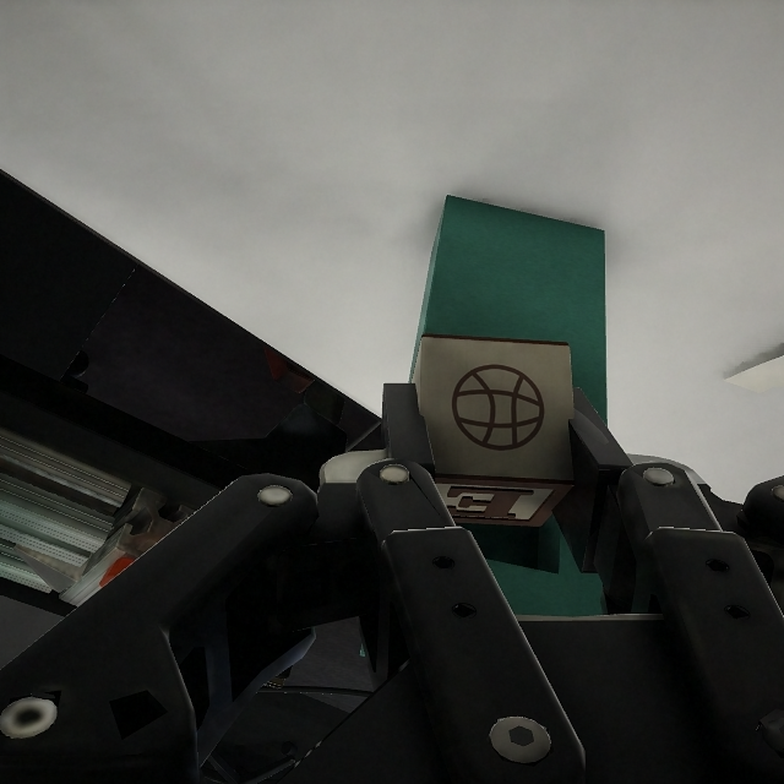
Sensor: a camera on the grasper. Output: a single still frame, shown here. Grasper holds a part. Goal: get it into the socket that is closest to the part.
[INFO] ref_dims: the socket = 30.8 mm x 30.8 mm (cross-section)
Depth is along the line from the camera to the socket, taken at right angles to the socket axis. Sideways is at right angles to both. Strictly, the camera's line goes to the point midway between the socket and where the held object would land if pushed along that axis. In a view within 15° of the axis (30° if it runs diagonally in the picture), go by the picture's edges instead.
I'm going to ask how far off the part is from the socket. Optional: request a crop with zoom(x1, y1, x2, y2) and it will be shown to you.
zoom(280, 280, 660, 660)
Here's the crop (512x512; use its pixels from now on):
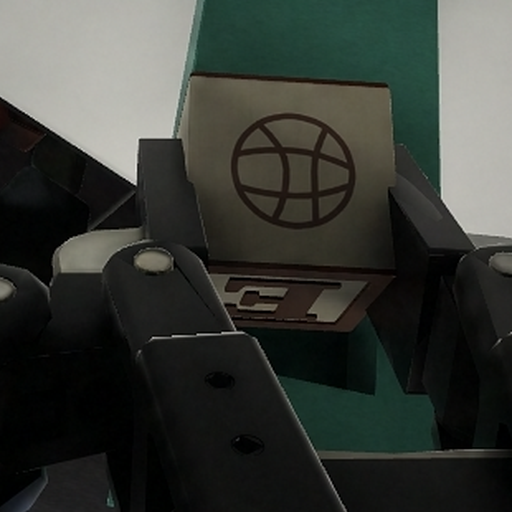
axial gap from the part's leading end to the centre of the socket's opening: 12.4 mm
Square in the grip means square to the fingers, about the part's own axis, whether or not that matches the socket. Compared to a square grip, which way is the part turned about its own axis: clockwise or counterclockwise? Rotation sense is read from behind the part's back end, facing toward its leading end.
clockwise
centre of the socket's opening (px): (290, 296)
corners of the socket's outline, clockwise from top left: (213, 205), (379, 241), (375, 396), (192, 357)
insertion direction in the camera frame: [-0.16, 0.60, 0.79]
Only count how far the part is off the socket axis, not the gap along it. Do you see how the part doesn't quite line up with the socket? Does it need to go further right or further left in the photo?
It needs to go further right.
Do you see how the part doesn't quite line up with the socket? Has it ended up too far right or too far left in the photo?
It's ended up too far left.
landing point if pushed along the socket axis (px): (242, 278)
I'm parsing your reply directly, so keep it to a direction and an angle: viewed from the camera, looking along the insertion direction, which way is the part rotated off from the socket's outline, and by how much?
counterclockwise 8°
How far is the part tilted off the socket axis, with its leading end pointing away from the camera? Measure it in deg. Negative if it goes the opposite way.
14
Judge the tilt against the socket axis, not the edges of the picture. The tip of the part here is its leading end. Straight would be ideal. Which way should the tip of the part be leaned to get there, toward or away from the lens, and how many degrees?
Toward the lens, 14°
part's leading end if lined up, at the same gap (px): (310, 259)
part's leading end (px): (259, 240)
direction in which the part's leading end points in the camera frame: [-0.07, 0.41, 0.91]
